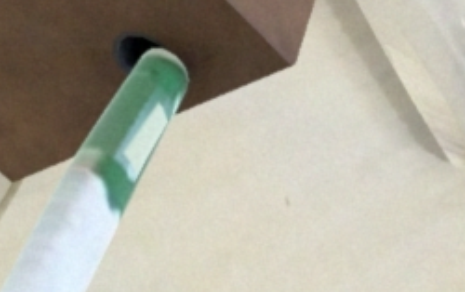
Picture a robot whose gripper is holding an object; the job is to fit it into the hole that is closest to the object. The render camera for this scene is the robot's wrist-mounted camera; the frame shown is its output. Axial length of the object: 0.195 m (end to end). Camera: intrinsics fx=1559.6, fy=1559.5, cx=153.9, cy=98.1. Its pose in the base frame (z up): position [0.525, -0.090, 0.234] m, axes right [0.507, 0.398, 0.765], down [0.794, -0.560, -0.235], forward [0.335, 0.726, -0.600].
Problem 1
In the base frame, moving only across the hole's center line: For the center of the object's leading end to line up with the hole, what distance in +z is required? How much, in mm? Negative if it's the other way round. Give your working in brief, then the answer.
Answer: Move right ≈ -4.1 mm, along [0.76, 0.17, 0.62]
Move away from the camera ≈ 1.4 mm, along [0.61, 0.14, -0.78]
z: -4.1 × 0.62 + 1.4 × -0.78 = -3.6 mm
=> -3.6

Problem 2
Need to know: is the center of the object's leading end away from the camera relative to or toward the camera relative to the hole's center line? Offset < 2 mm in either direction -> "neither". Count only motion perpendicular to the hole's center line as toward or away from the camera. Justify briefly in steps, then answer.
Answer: Leading end at [164, 72], hole at [145, 61]
Gap along the axis ≈ 2.1 mm
Pushed straight in, it lands at [167, 64]
Its miss has a component of 4.7 px toward the camera
Scale that way ≈ 3.48 px/mm
Offset = 4.7 / 3.48 = 1.4 mm
=> neither

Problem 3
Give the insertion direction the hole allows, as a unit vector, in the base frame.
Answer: [-0.22, 0.97, 0.00]

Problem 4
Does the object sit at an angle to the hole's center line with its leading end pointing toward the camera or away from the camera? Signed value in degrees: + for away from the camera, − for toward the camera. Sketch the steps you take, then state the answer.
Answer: If it were straight, the object would be seen about 50° from end-on
It's seen about 40° from end-on
Its rear end leans 50 - 40 = 10° toward the camera, so its leading end points away from the camera
=> 10

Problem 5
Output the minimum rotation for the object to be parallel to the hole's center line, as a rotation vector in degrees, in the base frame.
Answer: [4, 1, 11]

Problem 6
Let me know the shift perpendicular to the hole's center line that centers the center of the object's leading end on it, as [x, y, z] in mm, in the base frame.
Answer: [-2.3, -0.5, -3.6]

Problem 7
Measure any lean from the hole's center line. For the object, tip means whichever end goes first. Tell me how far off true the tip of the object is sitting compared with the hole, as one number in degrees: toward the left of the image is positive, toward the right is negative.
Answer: -6°

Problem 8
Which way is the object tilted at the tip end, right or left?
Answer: Right

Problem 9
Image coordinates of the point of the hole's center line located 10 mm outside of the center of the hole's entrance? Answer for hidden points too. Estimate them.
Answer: [130, 99]
